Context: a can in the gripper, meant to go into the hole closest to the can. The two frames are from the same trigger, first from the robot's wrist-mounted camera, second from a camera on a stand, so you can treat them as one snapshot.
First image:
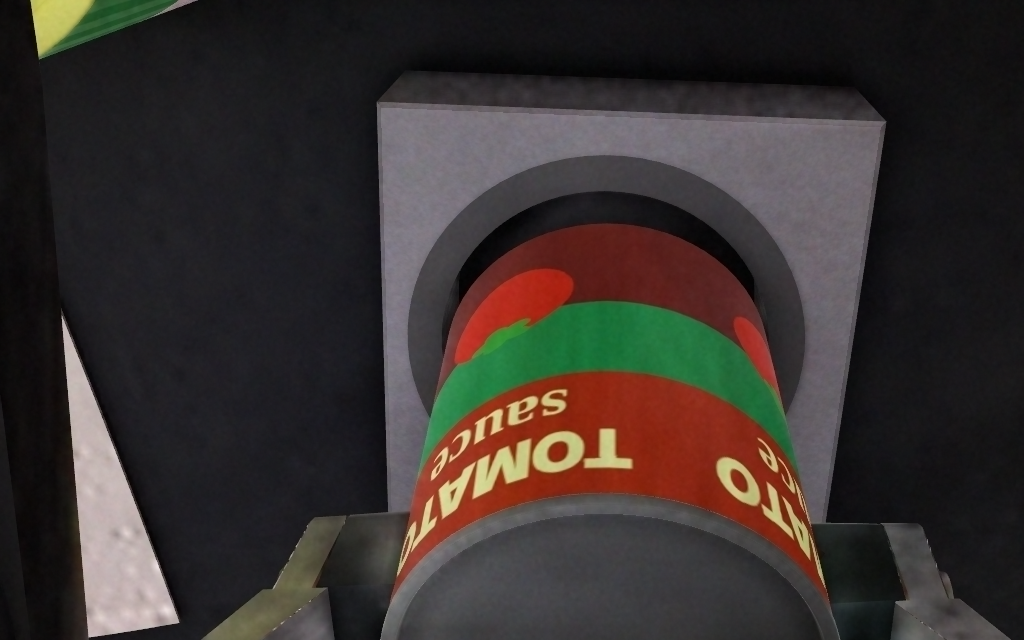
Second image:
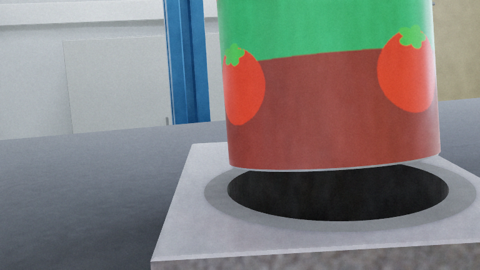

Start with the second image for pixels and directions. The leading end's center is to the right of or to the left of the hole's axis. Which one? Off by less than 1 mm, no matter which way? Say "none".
none
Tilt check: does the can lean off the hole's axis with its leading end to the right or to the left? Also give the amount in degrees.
right, 3 degrees
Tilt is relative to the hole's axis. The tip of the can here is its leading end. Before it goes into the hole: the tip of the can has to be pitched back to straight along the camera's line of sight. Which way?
Away from the lens
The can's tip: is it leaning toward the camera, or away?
toward
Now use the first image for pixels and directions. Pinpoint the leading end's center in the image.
(605, 366)
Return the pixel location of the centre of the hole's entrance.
(603, 348)
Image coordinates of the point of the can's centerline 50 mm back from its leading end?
(606, 536)
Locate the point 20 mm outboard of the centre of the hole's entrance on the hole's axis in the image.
(601, 392)
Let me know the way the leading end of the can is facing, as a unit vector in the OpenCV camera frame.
[0.07, -0.51, 0.86]
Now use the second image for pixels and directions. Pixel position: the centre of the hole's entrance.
(333, 183)
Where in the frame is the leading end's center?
(331, 157)
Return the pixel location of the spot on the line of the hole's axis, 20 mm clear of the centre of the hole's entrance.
(332, 120)
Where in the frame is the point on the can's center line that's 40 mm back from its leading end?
(322, 27)
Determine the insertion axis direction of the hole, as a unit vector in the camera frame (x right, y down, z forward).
[0.05, 0.98, 0.18]
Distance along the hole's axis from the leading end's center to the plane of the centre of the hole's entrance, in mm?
8.4 mm
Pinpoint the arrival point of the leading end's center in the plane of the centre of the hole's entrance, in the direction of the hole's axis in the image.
(331, 183)
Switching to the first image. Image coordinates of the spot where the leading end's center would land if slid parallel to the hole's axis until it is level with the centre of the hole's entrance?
(605, 348)
